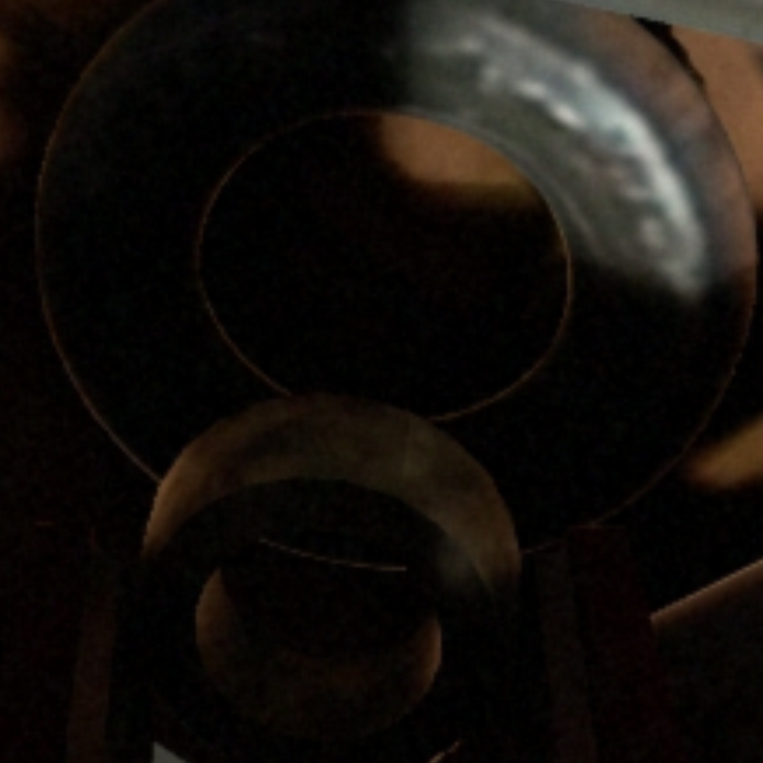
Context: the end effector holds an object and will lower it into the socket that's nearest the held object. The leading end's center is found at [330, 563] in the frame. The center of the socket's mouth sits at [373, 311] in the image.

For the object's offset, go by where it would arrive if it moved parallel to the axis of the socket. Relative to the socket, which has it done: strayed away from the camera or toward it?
away

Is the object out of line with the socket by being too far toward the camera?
No

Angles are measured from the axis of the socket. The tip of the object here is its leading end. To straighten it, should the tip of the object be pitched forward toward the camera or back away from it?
The tip should be pitched forward toward the camera.

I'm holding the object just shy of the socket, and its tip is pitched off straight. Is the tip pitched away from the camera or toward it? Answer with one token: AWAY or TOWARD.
AWAY

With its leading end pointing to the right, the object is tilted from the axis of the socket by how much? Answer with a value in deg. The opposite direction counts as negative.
-1

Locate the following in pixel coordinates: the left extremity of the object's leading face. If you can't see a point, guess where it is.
[147, 523]

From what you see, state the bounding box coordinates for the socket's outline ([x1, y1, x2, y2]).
[142, 94, 614, 499]

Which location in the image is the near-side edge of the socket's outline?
[417, 96]

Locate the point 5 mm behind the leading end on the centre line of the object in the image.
[322, 606]

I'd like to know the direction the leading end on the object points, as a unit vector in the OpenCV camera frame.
[0.17, -0.36, 0.92]

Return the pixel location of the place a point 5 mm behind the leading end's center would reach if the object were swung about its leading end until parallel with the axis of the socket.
[318, 618]

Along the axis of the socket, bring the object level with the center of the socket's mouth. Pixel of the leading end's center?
[367, 380]

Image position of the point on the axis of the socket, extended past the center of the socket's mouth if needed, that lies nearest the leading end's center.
[336, 487]

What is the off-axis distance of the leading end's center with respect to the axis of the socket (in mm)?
5.8 mm
